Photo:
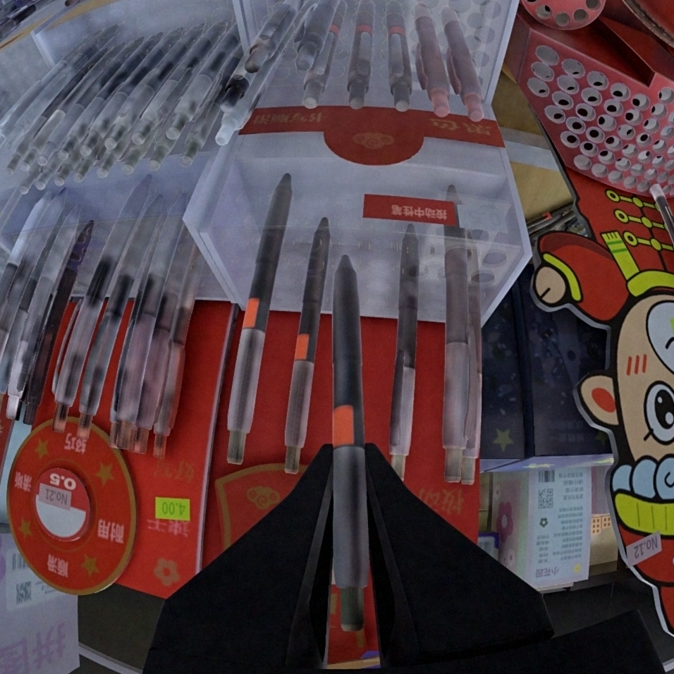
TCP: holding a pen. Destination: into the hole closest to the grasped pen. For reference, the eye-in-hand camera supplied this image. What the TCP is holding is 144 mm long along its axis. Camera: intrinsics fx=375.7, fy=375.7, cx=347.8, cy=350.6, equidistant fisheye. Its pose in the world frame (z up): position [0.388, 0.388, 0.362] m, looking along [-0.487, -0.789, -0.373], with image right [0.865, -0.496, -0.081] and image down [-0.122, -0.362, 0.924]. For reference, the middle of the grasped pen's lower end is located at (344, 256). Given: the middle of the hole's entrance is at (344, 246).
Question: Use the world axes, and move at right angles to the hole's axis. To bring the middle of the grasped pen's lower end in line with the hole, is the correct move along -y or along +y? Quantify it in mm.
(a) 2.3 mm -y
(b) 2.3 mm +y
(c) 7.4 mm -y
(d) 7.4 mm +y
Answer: b

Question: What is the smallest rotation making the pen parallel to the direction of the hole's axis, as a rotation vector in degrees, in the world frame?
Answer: [9, -12, 0]

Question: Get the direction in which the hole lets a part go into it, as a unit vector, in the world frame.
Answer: [0.00, 0.00, -1.00]

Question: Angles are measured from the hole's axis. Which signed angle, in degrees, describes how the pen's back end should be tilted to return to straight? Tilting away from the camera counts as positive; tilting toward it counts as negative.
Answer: +14°

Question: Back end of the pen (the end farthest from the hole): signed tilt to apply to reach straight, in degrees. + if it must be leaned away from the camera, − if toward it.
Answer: 14°

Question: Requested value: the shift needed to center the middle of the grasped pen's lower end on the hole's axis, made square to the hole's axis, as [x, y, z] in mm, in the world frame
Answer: [0.9, 2.3, 0.0]

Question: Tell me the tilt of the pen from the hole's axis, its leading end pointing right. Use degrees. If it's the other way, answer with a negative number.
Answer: -5

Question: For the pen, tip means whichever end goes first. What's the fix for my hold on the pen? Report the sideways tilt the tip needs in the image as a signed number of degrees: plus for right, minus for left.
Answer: 5°
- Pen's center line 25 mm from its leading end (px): (345, 296)
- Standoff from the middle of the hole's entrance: 4.0 mm
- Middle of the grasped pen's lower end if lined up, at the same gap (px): (344, 253)
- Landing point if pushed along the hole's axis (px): (345, 249)
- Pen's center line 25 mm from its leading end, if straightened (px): (339, 304)
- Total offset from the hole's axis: 2.5 mm
